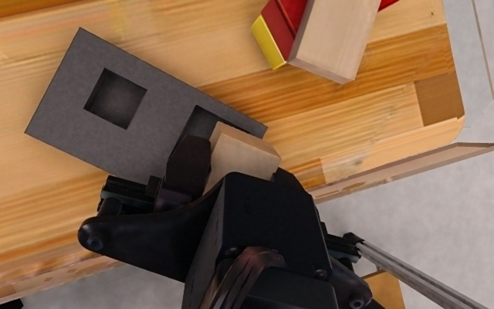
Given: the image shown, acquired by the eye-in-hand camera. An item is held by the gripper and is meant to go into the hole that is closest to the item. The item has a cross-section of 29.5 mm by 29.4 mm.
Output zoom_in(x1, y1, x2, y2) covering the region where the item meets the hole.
zoom_in(90, 10, 330, 250)
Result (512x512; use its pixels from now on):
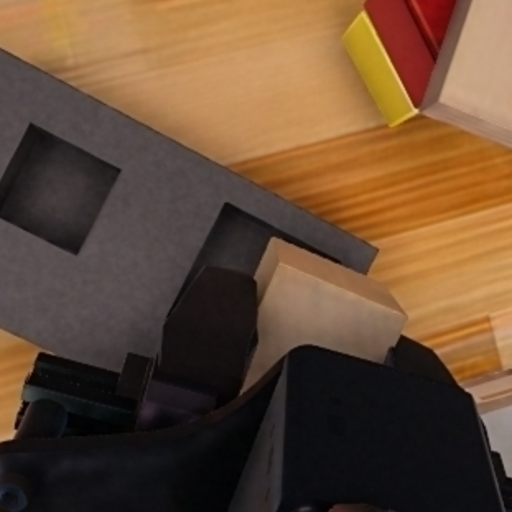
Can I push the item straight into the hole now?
No. Tilt the item's tail end 4° right and 12° up in the image, pivoting on its leading end. Twist it 4° clockwise, as seen from its tail end. Shift the item 10.8 mm left and 5.6 mm up in the image. Then push it straight in.
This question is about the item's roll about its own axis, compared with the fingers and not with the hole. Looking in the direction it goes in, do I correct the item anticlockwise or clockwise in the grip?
anticlockwise
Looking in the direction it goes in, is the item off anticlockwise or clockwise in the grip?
clockwise
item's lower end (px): (303, 315)
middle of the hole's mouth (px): (254, 291)
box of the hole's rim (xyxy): [163, 200, 342, 379]
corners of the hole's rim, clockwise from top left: (225, 200), (342, 262), (283, 379), (163, 321)
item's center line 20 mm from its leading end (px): (311, 340)
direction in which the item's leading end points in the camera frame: [-0.12, -0.26, 0.96]
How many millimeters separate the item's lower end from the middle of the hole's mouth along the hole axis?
Unclear when looking along the axis: probably 0 to 13 mm. A side view would help.
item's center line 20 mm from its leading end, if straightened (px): (317, 321)
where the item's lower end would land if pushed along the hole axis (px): (298, 313)
